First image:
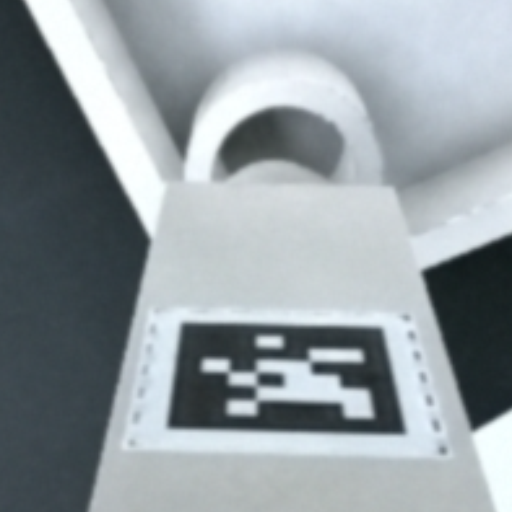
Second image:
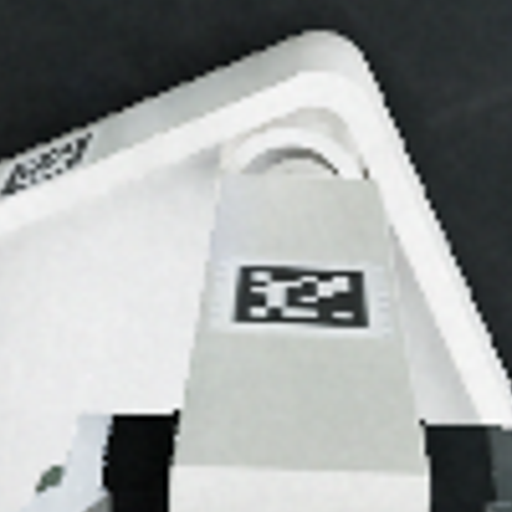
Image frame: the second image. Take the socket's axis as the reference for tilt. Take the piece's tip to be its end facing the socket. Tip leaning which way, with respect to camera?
Away from the camera.
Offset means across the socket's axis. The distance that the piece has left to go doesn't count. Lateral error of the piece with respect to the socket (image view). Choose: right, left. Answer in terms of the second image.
Right
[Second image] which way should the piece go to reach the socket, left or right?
left
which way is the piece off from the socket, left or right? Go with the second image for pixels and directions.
right
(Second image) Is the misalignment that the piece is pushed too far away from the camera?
No
